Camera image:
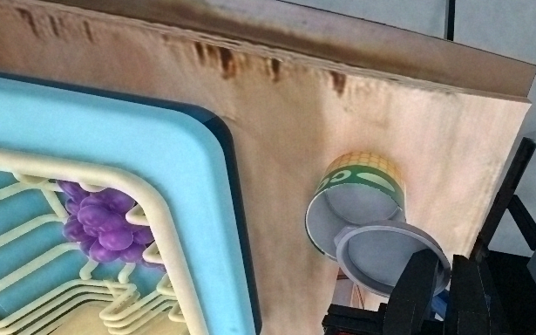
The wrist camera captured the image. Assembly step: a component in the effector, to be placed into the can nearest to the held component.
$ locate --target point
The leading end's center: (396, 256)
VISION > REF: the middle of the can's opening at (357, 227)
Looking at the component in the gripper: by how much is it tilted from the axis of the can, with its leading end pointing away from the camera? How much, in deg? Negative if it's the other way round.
-12
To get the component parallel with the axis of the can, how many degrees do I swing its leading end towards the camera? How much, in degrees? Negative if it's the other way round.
-12
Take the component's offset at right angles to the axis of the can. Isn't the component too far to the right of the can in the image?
Yes
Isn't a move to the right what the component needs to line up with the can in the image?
No
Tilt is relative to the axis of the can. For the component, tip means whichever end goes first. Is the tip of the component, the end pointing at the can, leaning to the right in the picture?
Yes
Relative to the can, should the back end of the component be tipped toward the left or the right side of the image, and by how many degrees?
Toward the right side, 11 degrees
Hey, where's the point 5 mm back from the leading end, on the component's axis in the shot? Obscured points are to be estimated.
(394, 263)
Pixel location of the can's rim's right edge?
(405, 232)
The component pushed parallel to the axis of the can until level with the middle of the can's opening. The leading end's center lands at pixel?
(396, 226)
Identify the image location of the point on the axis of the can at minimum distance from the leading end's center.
(350, 256)
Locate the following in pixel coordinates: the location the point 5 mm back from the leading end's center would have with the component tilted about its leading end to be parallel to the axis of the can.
(396, 262)
